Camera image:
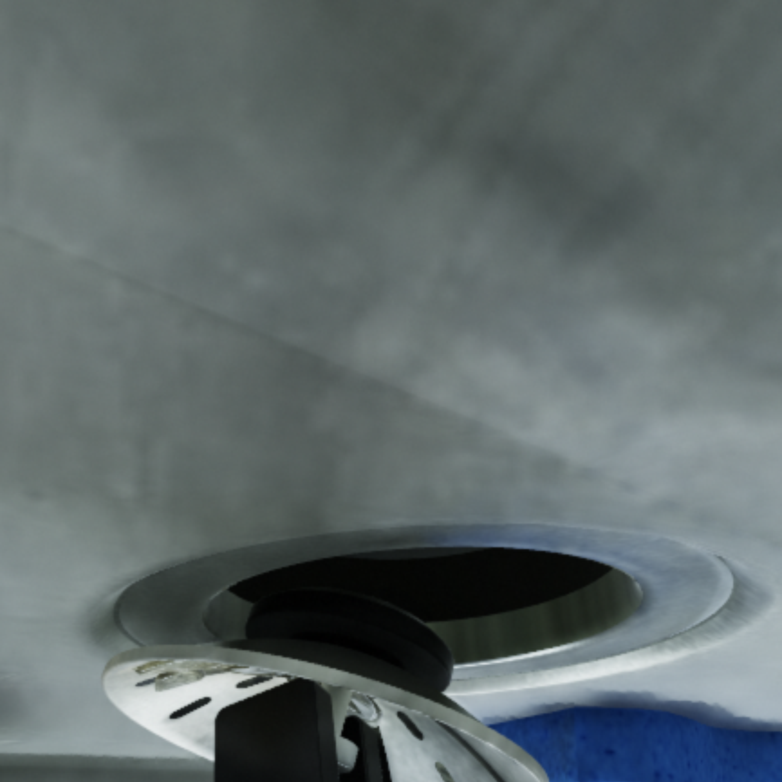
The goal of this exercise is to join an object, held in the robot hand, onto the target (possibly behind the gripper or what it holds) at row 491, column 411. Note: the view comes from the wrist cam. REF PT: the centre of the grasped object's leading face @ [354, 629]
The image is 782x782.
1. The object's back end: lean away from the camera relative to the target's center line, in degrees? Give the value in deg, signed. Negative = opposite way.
-10

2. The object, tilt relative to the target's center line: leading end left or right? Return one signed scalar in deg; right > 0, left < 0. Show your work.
Leading end at [354, 629]
10 mm back along its center line: [342, 674]
If it were straight, that would be at [355, 678]
The difference has a component of 13.2 px left
At about 5.08 px/mm, that's 13.2 / 5.08 = 2.6 mm
Its back end leans asin(2.6 / 10) = 15° that way, so its leading end points right
So: +15
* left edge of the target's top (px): [218, 499]
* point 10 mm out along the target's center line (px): [414, 534]

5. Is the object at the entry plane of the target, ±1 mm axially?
no
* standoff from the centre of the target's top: 30.4 mm
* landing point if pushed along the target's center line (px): [350, 491]
